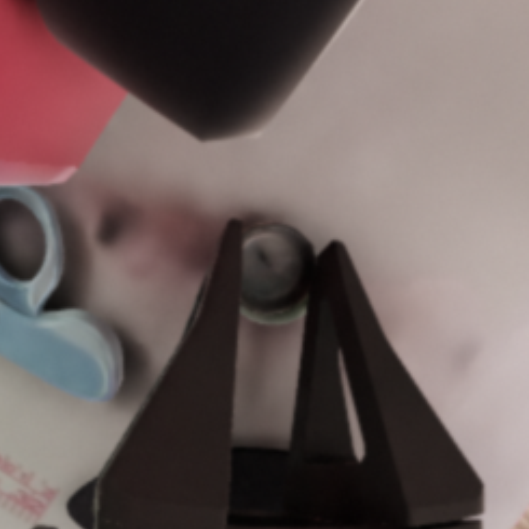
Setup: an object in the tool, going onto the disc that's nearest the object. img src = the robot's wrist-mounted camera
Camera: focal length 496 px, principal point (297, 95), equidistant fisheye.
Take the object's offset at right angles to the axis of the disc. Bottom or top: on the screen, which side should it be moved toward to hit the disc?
bottom
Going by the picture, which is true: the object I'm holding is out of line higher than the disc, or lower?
higher
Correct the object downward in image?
Yes
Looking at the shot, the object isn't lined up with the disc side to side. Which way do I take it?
Right
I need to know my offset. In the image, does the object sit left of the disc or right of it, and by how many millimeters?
Left of it, 2.0 mm
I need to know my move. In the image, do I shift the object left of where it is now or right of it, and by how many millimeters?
Right of it, 2.0 mm
